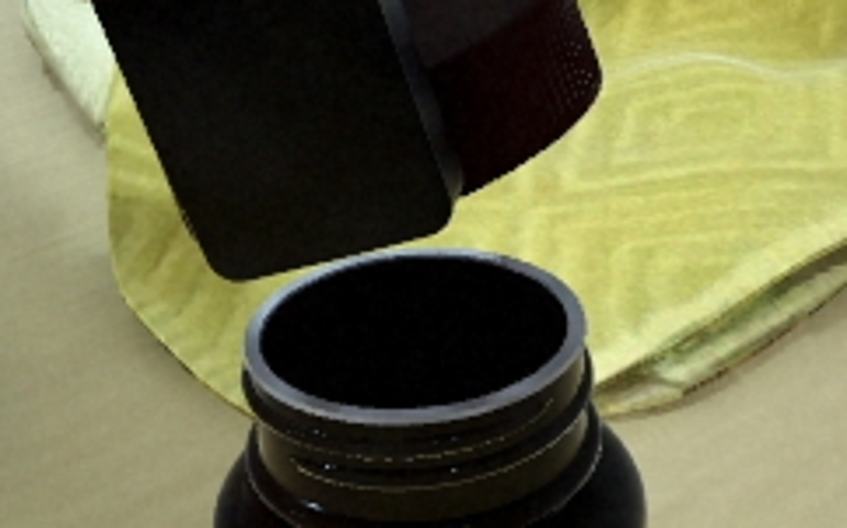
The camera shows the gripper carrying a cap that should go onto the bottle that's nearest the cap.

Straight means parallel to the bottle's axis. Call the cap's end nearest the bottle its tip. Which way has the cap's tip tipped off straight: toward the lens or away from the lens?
Toward the lens, by 5°.

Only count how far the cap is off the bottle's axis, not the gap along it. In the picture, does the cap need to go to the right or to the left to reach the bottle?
It needs to go to the right.

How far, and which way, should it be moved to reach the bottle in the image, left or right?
0.7 mm right

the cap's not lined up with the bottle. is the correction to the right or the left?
to the right

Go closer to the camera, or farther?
Farther.

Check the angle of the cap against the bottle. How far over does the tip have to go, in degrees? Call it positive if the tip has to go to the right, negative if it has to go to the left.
-16°

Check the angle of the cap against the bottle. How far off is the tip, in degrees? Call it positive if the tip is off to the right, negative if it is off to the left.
+16°
